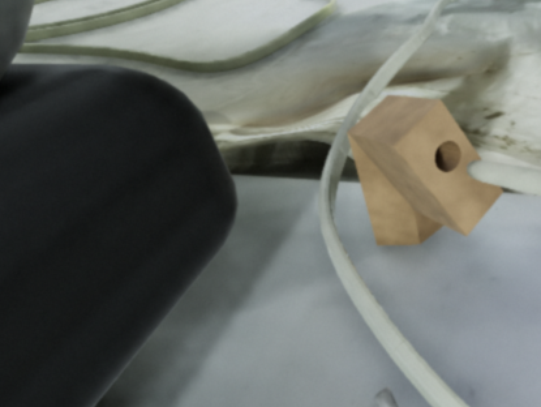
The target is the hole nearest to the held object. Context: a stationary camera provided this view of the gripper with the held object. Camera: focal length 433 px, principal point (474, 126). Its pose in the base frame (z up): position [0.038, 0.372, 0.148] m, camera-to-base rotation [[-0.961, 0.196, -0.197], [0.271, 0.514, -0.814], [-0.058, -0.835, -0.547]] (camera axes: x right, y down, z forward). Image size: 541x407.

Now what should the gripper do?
Swing the held object's back end 3° down in the image, pivoting on its leading end. Move the held object 1.7 mm up in the image and 9.7 mm closer to the camera. Then push it straight in.
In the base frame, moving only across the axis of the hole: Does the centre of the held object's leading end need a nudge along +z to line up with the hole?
Yes
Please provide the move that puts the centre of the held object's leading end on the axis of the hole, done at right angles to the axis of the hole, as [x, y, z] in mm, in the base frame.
[6.8, 0.7, 7.1]
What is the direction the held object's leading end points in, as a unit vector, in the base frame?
[0.41, -0.83, -0.36]
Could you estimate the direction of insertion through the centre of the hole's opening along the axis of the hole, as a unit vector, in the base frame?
[0.41, -0.86, -0.31]
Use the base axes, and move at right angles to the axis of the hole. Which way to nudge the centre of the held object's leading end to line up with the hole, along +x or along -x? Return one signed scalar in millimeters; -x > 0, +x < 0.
-6.8
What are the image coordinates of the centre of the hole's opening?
(448, 156)
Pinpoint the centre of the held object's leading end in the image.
(470, 168)
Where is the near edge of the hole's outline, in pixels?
(435, 152)
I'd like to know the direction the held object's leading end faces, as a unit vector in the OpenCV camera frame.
[-0.60, -0.04, 0.80]
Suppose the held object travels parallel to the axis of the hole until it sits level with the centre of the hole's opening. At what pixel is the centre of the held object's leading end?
(468, 167)
